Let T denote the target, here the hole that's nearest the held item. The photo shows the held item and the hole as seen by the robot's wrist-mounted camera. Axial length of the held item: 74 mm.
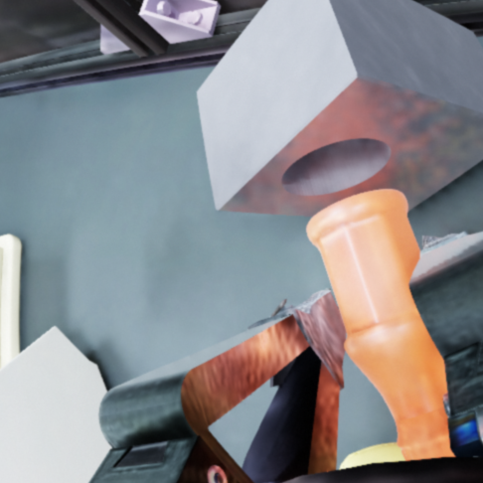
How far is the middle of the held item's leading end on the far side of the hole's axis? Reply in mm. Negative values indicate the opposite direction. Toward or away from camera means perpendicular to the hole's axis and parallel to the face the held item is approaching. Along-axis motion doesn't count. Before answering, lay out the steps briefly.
Leading end at (354, 210), hole at (336, 169)
Gap along the axis ≈ 9.1 mm
Pushed straight in, it lands at (345, 182)
Its miss has a component of 15.5 px farther from the camera
Scale that way ≈ 1.45 px/mm
Offset = 15.5 / 1.45 = 10.7 mm
Answer: +10.7
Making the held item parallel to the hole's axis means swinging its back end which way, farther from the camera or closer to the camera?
closer
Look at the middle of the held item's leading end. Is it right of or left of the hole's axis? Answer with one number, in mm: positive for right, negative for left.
+1.2
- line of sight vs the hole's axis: 64°
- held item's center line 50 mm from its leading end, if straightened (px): (412, 375)
